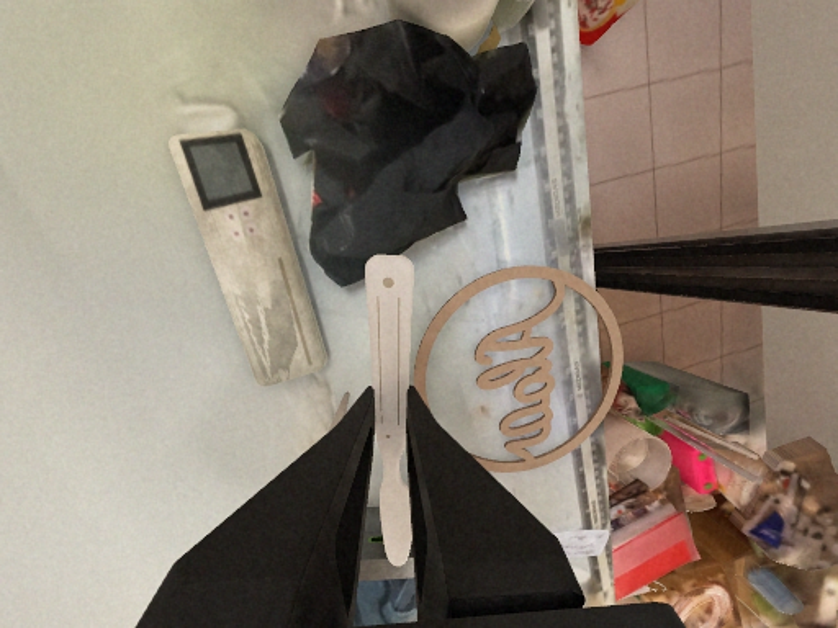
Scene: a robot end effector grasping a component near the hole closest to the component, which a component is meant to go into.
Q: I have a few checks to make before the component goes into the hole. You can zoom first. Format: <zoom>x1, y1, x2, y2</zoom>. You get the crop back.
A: <zoom>300, 458, 470, 628</zoom>
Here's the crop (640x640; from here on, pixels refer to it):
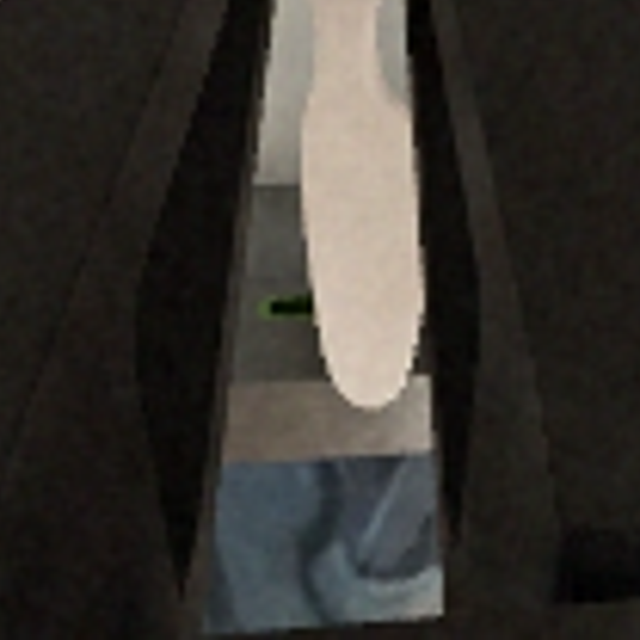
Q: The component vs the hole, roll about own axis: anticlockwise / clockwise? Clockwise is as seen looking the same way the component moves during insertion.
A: clockwise
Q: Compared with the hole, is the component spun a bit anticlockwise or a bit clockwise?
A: clockwise
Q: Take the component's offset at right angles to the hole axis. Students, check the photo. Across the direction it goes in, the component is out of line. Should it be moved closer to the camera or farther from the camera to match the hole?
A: Farther
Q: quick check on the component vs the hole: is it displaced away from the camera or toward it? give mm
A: toward the camera, 17.2 mm
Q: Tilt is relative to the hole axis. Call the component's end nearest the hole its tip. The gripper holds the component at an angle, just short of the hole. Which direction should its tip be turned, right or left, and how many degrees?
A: Left, 3 degrees
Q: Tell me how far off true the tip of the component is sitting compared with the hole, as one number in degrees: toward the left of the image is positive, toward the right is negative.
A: -3°
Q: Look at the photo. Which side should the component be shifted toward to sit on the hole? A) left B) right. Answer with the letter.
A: A
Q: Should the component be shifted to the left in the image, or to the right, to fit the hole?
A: It should be shifted to the left.
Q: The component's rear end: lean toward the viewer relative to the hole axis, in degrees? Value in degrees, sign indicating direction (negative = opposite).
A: 0
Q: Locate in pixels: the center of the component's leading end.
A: (367, 403)
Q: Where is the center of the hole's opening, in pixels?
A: (314, 305)
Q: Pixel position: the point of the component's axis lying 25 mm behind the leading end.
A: (367, 319)
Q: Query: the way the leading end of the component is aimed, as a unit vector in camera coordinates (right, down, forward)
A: [-0.03, 0.91, 0.40]
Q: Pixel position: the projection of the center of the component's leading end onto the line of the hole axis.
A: (316, 280)
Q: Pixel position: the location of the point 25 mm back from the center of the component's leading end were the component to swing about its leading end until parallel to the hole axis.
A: (376, 318)
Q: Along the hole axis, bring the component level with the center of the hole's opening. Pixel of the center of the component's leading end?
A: (365, 429)
